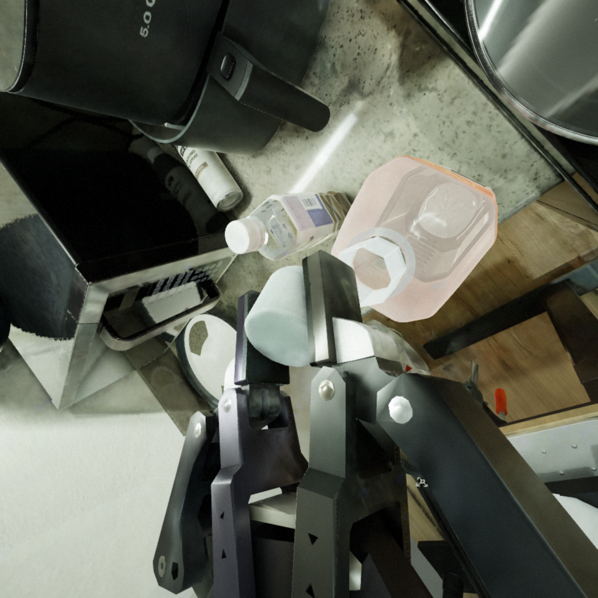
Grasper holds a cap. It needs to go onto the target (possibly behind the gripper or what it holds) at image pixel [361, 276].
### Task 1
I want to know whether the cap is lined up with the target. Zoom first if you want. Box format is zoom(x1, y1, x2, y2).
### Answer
zoom(230, 230, 460, 460)
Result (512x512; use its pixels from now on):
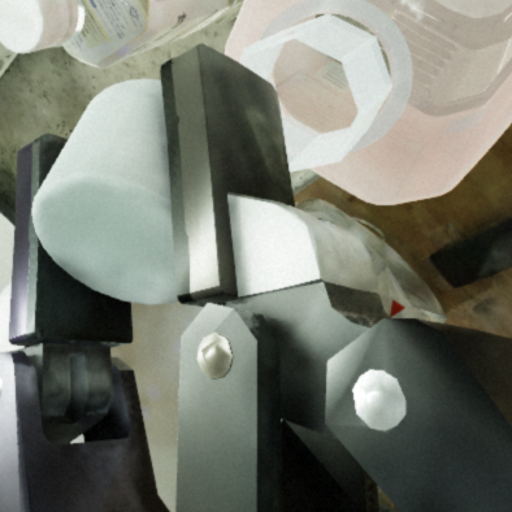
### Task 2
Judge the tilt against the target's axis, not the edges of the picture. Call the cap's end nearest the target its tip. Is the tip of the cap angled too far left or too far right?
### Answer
Too far left
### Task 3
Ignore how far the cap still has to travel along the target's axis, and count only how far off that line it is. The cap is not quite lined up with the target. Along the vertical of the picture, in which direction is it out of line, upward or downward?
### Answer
Downward
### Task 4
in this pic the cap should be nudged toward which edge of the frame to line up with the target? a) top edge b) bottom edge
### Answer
a
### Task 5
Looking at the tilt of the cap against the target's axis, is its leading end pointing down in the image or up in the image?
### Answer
up
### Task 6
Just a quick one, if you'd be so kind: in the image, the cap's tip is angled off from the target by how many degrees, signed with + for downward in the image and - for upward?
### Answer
-19.4°
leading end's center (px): [163, 150]
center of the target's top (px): [291, 103]
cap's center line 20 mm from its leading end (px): [126, 232]
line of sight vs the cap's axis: 45.4°
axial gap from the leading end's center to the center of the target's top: 0.0147 m
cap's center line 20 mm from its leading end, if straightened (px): [97, 193]
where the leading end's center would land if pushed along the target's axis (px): [200, 126]
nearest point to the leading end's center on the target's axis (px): [260, 127]
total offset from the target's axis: 0.0199 m
